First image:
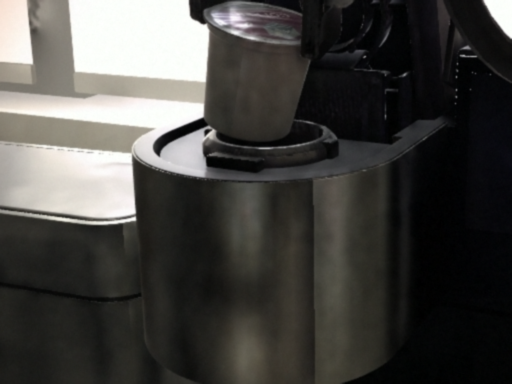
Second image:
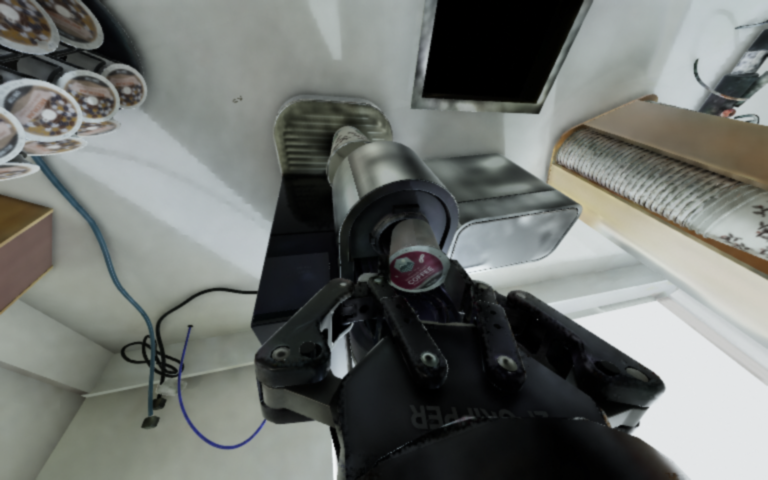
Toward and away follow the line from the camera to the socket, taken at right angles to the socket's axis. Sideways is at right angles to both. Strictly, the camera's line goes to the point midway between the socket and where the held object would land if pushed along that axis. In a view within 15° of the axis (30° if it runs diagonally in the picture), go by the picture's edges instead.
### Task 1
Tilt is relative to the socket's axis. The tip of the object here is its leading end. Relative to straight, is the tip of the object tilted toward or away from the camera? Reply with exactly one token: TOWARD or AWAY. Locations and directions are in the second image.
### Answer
AWAY
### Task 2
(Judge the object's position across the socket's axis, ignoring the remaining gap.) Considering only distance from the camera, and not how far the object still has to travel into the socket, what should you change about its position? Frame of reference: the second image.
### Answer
Move it farther from the camera
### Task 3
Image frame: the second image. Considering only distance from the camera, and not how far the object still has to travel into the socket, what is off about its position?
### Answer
It is too close to the camera
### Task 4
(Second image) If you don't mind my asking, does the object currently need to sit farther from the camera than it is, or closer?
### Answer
farther
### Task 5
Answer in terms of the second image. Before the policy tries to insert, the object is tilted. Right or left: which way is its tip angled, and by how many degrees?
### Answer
Right, 11 degrees
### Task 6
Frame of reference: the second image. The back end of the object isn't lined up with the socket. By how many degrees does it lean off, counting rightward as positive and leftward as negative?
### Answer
-11°
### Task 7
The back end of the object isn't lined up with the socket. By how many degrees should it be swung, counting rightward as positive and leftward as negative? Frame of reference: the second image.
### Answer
+11°
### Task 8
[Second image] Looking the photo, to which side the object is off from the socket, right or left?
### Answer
Right
